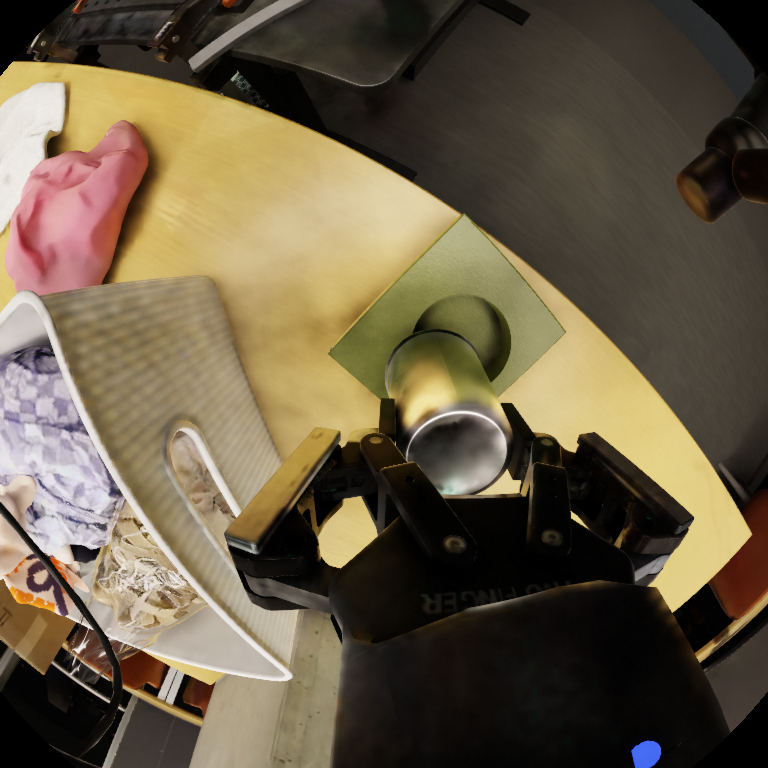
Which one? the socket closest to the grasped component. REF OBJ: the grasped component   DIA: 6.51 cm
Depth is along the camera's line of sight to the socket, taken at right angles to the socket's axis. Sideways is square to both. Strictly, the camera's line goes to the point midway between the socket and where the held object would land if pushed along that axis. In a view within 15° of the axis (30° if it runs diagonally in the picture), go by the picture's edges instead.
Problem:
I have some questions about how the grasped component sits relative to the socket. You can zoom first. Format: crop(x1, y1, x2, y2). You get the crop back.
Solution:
crop(270, 260, 550, 540)
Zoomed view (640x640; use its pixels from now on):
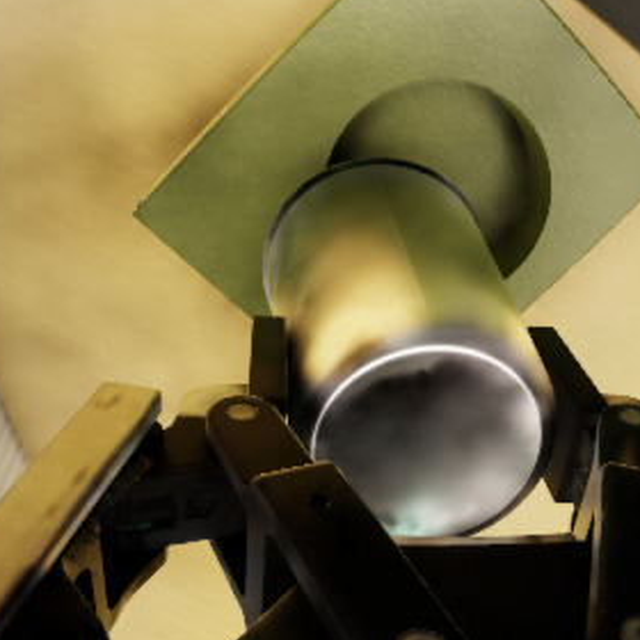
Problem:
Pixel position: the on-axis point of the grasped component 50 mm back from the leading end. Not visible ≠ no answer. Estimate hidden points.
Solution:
(400, 348)
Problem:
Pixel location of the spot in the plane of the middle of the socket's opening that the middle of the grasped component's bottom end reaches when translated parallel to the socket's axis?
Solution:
(371, 253)
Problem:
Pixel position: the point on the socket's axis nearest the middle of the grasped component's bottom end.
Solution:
(448, 207)
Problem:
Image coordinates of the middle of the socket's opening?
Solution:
(440, 195)
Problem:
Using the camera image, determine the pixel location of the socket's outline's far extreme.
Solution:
(485, 292)
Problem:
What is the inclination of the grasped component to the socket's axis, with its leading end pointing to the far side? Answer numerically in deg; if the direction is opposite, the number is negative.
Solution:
-1
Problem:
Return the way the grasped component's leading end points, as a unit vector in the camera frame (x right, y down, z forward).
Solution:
[0.03, -0.38, 0.92]
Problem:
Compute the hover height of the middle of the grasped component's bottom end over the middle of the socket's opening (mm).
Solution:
12.8 mm
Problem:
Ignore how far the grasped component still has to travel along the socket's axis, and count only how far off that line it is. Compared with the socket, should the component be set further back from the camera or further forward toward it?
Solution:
Further forward
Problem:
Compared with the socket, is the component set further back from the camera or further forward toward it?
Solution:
Further back
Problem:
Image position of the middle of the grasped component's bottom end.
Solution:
(376, 267)
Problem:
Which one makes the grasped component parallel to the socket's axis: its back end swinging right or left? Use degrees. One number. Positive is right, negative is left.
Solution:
1
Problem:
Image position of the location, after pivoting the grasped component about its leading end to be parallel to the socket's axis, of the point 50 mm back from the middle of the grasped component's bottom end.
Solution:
(400, 344)
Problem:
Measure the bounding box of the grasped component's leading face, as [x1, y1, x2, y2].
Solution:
[263, 157, 486, 367]
